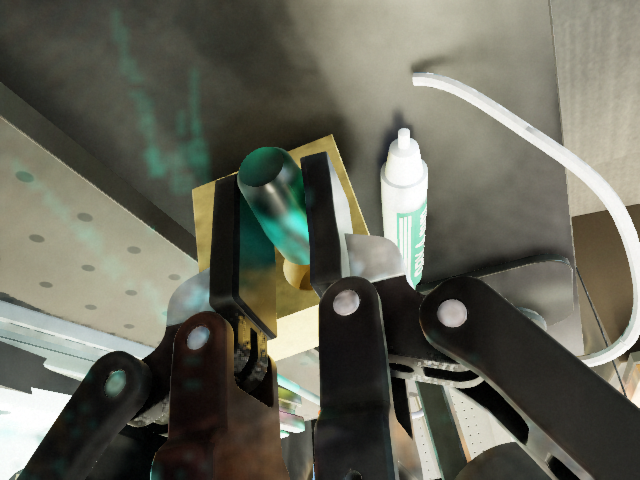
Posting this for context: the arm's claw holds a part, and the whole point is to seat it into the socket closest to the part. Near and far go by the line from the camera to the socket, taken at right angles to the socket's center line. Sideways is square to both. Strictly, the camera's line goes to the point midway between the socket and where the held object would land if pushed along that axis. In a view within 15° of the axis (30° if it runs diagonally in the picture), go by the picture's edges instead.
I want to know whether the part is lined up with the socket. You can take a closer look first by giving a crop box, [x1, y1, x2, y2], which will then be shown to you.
[180, 70, 390, 280]
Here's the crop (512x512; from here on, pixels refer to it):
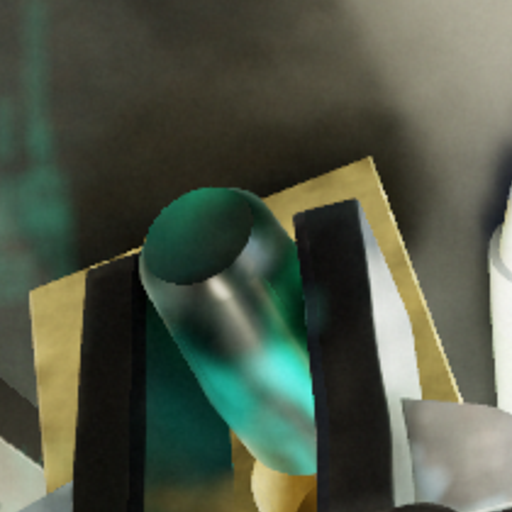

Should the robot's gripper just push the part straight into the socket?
No. Swing the part's tail end 4° to the right and 4° away from the viewer, pivoting on its leading end. Shift the part 2.0 mm to the left and 1.6 mm toward the viewer. Then guide it straight in.

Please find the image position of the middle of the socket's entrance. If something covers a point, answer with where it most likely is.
[326, 467]

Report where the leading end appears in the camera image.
[310, 406]

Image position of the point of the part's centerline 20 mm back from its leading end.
[246, 316]

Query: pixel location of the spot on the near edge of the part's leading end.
[343, 462]

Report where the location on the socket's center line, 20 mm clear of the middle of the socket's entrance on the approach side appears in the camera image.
[272, 375]

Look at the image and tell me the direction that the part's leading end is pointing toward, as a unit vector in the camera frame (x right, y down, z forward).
[0.31, 0.46, 0.83]

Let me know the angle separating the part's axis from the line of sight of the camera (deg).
35

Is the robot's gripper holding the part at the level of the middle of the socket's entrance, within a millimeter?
no

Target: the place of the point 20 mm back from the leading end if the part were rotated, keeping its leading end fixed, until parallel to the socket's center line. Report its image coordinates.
[251, 300]

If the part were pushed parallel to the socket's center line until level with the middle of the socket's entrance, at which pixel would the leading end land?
[335, 450]

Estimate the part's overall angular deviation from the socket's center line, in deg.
6
